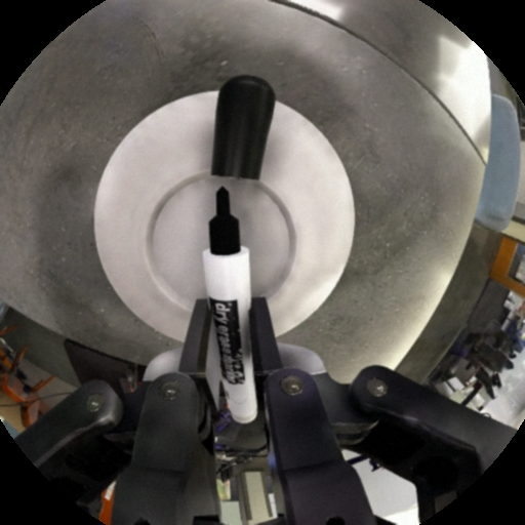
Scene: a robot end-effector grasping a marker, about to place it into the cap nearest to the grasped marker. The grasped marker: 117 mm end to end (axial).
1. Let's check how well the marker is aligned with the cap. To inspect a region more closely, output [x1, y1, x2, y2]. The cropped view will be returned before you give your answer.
[140, 140, 270, 270]
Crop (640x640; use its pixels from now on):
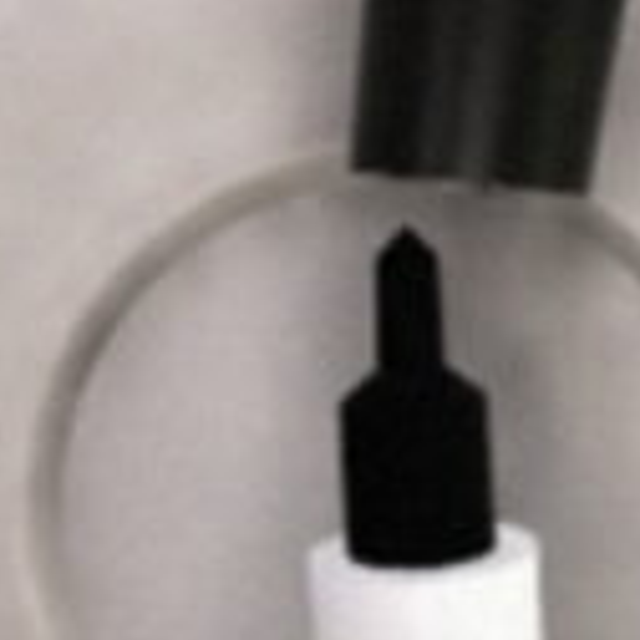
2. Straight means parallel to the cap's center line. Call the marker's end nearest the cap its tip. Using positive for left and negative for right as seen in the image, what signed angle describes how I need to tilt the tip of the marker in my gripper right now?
-8.2°
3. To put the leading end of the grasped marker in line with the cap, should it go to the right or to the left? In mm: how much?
3.8 mm right
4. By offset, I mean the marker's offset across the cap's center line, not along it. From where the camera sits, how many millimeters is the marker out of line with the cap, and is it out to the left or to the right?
3.8 mm, to the left
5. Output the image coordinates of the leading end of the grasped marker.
(405, 224)
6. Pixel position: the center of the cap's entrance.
(469, 183)
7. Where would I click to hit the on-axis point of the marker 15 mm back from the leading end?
(416, 458)
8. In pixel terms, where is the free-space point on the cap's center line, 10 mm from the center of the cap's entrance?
(452, 328)
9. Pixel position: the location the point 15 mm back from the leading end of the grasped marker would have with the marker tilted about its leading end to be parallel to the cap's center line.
(383, 454)
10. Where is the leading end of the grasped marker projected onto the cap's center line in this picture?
(463, 226)
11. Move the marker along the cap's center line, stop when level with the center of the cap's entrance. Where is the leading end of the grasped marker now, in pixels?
(410, 177)
